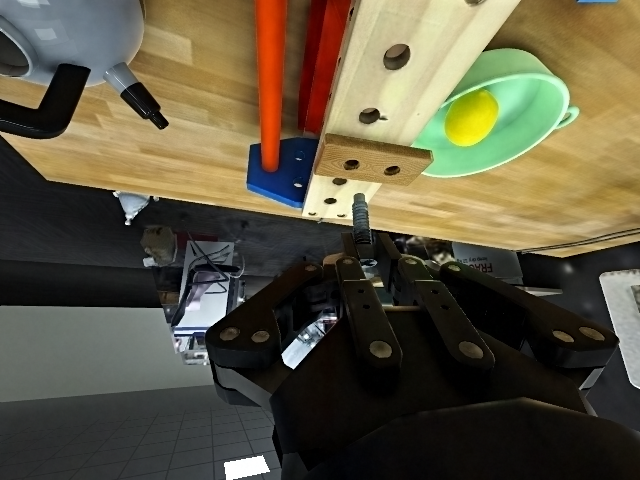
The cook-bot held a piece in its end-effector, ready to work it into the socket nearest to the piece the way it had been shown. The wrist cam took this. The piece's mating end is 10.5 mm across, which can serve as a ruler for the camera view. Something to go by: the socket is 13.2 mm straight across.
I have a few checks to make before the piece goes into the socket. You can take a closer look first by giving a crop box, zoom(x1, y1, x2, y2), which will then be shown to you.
zoom(290, 130, 420, 260)
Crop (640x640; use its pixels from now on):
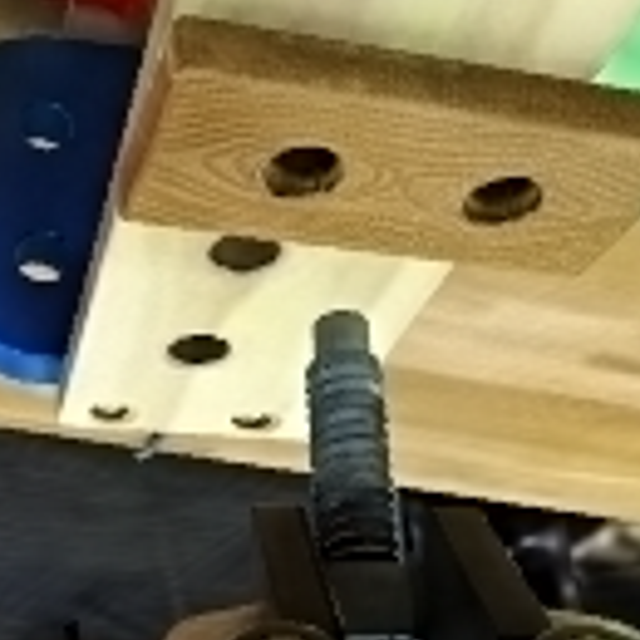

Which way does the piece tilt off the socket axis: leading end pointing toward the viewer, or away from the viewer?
Away

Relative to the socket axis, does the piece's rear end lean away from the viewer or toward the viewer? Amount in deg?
5° toward

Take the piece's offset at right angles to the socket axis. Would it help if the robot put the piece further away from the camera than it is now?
Yes

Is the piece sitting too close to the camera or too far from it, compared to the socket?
Too close
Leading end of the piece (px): (340, 324)
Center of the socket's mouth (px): (303, 173)
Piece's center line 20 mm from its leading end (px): (348, 442)
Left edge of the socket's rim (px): (262, 178)
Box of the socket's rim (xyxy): [262, 148, 343, 197]
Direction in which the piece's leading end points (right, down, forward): [0.00, -0.91, 0.42]
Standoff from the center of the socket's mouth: 33 mm
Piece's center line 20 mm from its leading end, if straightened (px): (349, 448)
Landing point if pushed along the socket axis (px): (325, 138)
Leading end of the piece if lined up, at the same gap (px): (315, 354)
